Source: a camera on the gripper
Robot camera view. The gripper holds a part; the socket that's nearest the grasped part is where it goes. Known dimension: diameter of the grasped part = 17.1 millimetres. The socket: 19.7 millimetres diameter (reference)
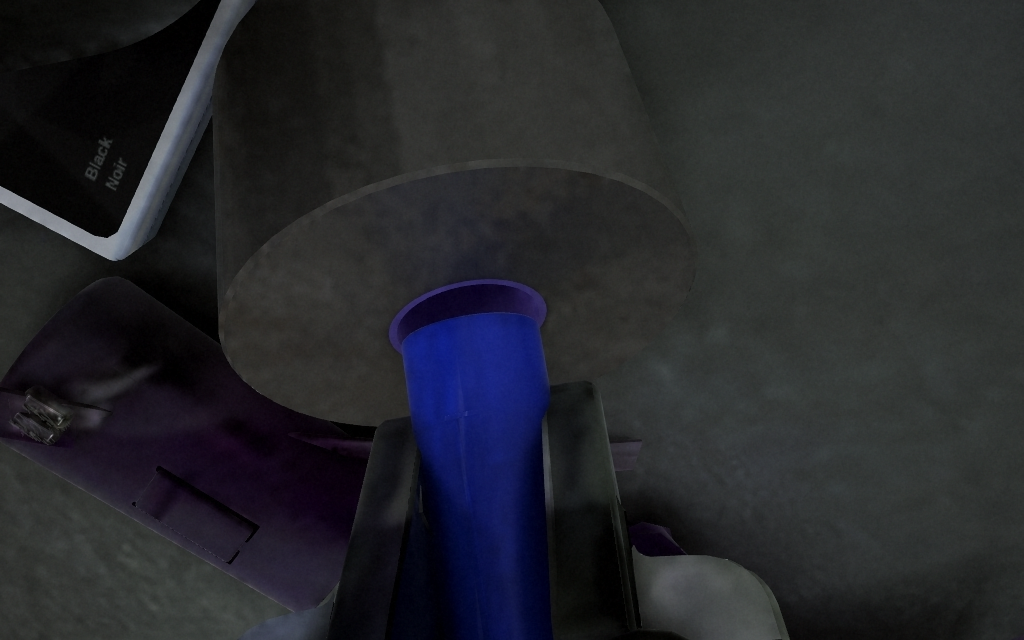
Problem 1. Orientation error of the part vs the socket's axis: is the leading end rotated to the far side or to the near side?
near side
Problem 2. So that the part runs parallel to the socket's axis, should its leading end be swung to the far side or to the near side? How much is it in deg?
far side, 13°
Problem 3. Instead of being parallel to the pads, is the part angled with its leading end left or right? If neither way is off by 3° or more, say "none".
none
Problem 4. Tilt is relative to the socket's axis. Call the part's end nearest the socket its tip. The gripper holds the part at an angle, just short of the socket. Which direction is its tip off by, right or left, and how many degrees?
Right, 3 degrees
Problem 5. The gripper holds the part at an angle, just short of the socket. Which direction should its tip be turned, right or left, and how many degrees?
Left, 3 degrees
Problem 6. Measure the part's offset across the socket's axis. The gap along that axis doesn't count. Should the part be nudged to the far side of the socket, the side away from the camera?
Yes
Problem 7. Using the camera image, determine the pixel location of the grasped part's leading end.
[470, 335]
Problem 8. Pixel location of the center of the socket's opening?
[468, 325]
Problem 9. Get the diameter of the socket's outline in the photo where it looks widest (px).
144 px
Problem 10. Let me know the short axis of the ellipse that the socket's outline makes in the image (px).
73 px
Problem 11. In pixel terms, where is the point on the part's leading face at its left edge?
[401, 346]
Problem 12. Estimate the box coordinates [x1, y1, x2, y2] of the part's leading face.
[401, 311, 538, 355]
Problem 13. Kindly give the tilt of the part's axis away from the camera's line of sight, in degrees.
74°
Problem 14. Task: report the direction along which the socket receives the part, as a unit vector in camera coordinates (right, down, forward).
[-0.20, -0.84, 0.50]
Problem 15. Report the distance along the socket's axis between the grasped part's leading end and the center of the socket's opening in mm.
6.6 mm
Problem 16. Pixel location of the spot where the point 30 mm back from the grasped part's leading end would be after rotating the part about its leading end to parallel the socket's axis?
[520, 577]
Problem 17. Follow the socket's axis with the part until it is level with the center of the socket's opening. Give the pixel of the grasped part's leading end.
[461, 290]
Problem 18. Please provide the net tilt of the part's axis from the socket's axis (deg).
13°
